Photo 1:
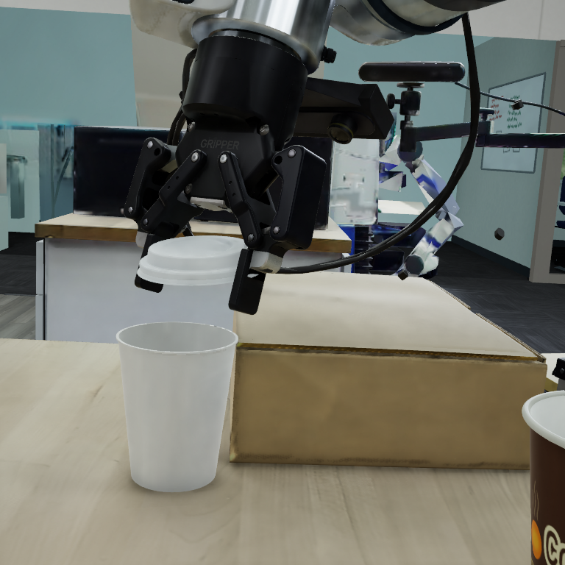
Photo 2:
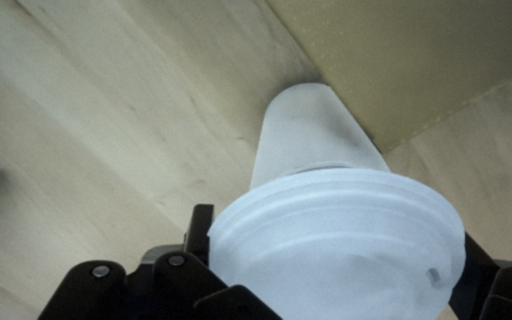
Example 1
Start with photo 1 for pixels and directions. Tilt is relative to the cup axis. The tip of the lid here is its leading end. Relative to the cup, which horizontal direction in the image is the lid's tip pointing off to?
Right
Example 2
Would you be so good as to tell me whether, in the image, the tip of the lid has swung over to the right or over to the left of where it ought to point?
It has swung 4° over to the right.
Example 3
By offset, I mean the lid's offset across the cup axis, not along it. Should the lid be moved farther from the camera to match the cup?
No
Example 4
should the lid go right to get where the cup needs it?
no
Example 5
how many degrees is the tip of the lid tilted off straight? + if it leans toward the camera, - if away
-5°
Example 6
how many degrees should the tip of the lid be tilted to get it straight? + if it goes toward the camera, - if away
+5°
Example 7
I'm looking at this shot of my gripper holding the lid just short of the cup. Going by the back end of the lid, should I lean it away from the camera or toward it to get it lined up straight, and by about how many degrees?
Away from the camera, 5°
